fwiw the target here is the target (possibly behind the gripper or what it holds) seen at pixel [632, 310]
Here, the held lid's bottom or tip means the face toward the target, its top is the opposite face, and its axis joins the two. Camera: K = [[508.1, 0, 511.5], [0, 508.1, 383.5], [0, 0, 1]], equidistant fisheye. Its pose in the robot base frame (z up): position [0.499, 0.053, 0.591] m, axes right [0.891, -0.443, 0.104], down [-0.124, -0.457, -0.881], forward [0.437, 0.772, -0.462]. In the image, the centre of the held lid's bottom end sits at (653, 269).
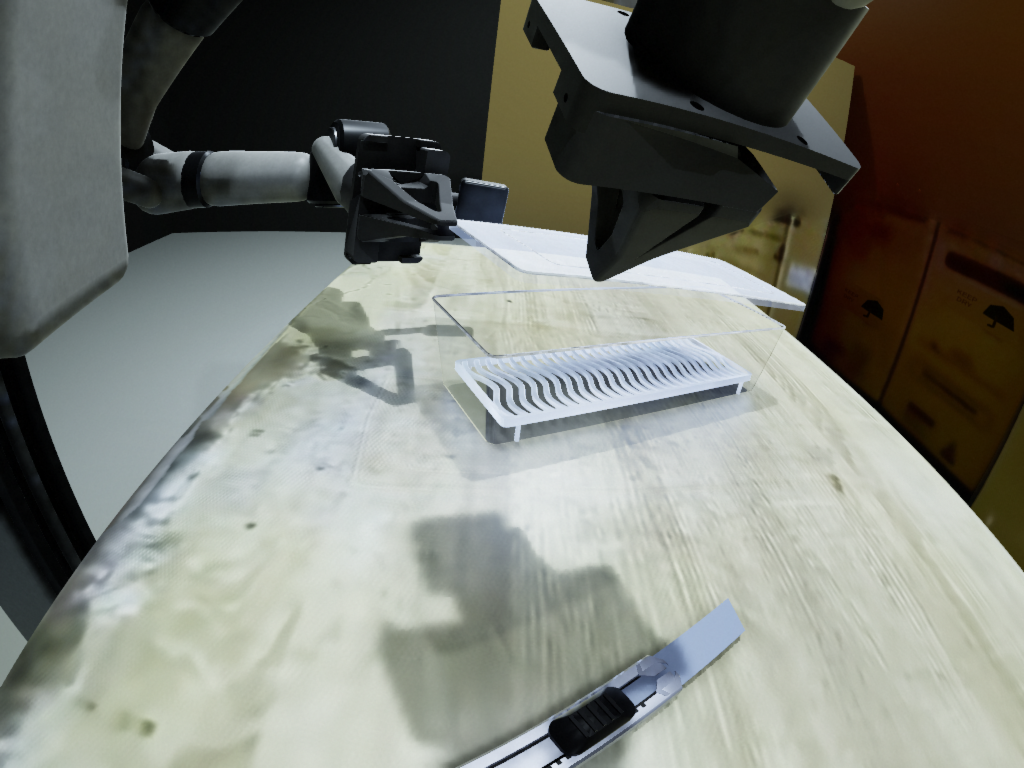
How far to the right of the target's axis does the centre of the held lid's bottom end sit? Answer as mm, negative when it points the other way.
9.9
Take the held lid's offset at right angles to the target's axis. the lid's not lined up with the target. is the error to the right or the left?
to the right
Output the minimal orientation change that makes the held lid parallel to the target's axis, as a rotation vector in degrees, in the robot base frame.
[-3, -5, 0]
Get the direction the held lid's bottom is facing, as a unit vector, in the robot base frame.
[-0.09, 0.06, -0.99]
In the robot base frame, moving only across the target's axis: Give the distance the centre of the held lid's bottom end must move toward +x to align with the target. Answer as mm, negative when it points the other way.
-13.3
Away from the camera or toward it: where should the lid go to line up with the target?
Toward it
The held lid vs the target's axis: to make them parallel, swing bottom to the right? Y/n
yes
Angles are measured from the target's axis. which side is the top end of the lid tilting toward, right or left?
right
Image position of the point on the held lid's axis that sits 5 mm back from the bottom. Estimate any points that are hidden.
(655, 263)
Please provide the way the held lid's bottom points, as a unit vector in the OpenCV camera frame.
[-0.21, 0.86, 0.46]
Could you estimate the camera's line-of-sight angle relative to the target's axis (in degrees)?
73
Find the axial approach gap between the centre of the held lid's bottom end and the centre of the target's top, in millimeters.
31.5
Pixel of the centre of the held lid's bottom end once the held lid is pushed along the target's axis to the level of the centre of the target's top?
(645, 309)
